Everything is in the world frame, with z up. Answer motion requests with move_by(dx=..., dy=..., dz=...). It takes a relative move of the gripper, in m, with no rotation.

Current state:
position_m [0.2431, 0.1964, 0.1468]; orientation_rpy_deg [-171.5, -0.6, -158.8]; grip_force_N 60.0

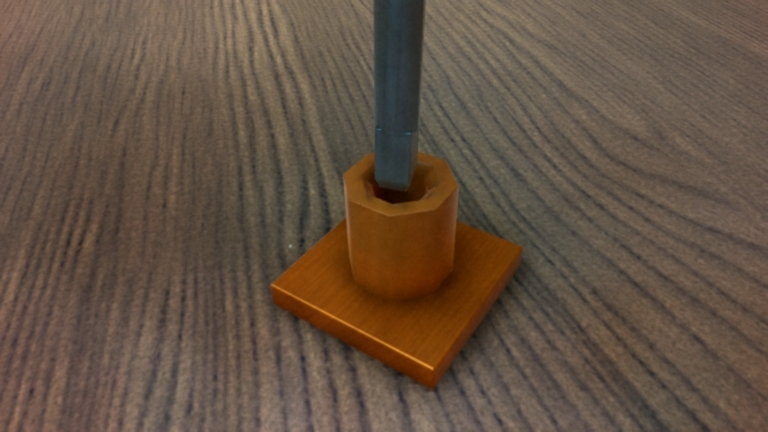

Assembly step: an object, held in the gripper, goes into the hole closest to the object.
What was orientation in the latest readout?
[-171.5, -0.6, -158.8]
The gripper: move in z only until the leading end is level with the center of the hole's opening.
move_by(dx=0.0000, dy=0.0000, dz=-0.0032)
